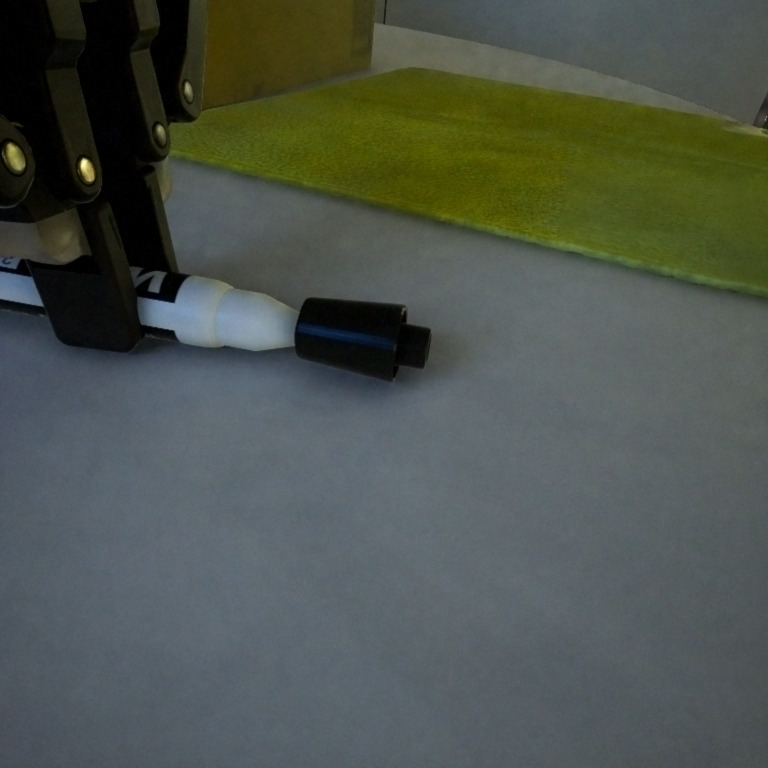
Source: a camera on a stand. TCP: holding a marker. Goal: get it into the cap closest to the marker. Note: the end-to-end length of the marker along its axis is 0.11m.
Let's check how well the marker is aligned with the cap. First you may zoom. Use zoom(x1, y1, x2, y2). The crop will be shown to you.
zoom(80, 200, 350, 470)
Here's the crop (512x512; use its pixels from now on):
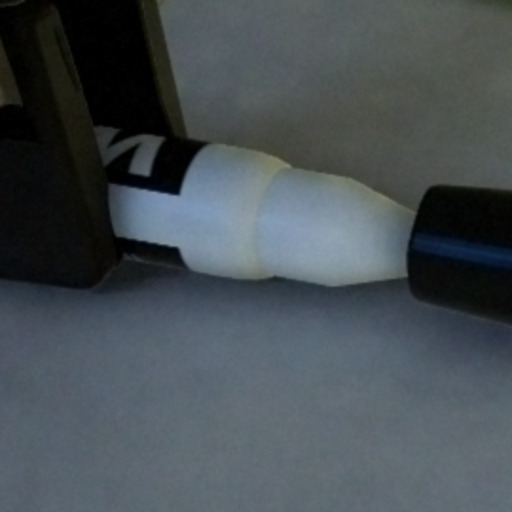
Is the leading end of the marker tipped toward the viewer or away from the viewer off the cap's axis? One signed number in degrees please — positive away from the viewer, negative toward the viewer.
+1
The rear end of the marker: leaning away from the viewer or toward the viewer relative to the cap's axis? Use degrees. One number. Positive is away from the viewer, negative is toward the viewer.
-1
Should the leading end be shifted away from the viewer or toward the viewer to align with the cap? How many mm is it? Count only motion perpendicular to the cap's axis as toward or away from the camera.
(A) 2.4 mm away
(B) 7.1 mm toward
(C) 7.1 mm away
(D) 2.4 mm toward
D
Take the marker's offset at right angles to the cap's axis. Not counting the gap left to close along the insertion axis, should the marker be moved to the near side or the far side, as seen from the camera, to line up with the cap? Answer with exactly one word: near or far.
near
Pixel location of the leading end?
(415, 246)
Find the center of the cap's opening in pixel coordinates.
(428, 243)
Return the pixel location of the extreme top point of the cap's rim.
(437, 186)
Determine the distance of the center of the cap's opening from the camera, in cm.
14.3 cm
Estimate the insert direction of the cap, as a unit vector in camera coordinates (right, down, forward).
[0.98, 0.18, -0.11]
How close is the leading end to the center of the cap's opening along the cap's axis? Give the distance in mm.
2.2 mm
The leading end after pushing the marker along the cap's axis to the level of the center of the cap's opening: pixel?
(432, 248)
